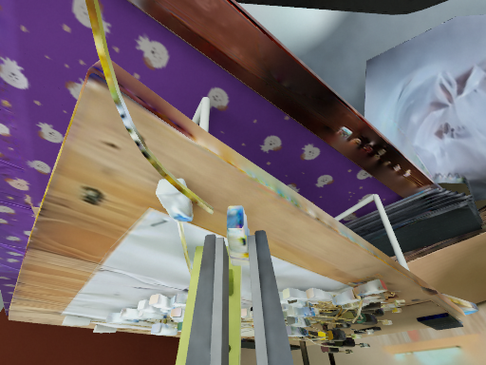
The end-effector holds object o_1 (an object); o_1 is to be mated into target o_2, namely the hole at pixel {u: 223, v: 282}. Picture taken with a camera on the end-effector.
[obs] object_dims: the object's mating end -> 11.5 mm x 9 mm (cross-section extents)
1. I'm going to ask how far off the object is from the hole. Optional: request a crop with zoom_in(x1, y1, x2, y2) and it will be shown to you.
zoom_in(180, 215, 330, 365)
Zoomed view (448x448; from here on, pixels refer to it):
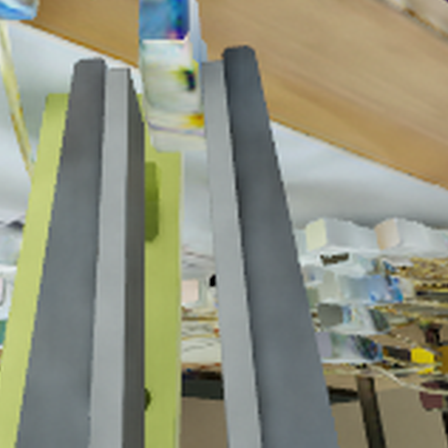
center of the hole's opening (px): [127, 200]
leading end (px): [182, 116]
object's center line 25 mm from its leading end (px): [168, 29]
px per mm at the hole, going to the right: 4.9
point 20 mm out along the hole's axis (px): [119, 162]
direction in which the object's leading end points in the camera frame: [0.07, 0.68, 0.73]
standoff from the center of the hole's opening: 44.2 mm
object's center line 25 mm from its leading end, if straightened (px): [179, 27]
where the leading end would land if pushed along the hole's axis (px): [185, 213]

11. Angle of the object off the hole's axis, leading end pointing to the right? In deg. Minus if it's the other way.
3

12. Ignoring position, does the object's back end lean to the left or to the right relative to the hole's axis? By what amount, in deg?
left, 3°

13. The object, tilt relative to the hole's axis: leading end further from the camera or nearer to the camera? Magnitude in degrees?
0°

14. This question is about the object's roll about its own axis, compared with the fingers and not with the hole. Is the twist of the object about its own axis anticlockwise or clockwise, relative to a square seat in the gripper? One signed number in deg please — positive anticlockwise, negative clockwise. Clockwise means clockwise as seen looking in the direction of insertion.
-3

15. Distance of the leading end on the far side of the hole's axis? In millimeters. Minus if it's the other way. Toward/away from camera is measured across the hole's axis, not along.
-4.4

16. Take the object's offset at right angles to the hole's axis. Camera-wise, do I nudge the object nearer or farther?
farther
